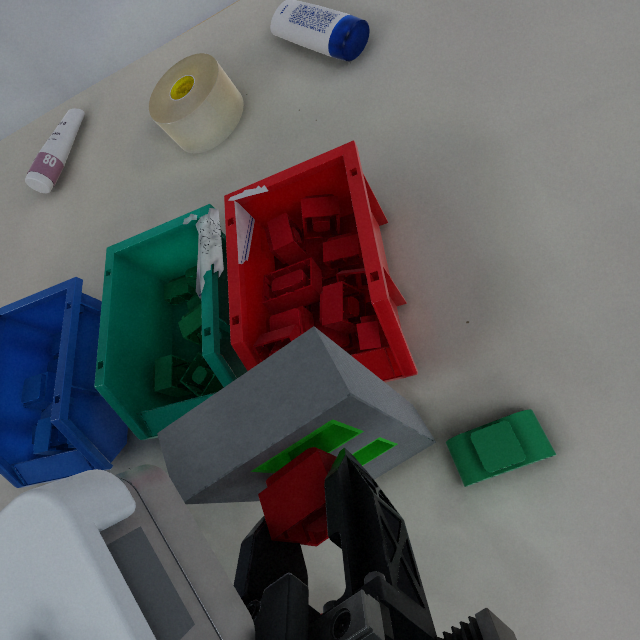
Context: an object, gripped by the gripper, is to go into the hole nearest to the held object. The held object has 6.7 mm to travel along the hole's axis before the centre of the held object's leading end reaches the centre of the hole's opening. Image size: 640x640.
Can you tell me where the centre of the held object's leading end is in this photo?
[304, 470]

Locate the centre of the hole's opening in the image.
[311, 449]

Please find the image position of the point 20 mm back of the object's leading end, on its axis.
[322, 514]

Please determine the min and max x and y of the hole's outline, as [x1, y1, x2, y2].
[256, 422, 359, 472]

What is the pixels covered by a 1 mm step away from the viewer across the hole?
0.6

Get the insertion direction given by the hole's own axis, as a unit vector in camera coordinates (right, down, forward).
[-0.43, -0.76, 0.49]

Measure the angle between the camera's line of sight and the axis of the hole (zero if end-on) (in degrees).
75°

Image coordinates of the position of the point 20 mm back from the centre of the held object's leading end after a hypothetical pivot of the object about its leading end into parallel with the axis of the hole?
[325, 516]

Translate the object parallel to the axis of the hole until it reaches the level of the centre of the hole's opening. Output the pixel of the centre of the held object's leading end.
[298, 455]

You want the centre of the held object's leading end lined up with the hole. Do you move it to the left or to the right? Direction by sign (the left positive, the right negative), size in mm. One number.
-6

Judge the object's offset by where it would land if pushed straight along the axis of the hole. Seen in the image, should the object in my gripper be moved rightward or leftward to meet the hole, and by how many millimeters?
Rightward, 6 mm

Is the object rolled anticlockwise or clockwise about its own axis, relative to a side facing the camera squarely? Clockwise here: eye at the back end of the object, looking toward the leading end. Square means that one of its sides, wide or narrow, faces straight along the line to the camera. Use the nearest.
Anticlockwise

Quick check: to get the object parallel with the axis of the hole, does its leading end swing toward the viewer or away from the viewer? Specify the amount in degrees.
Toward, 12°

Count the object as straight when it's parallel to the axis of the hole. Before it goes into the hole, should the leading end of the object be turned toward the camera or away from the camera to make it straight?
toward

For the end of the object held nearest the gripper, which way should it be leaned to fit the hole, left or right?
right

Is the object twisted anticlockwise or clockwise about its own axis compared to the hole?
Anticlockwise

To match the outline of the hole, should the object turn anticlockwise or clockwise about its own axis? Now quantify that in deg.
Clockwise, 4°
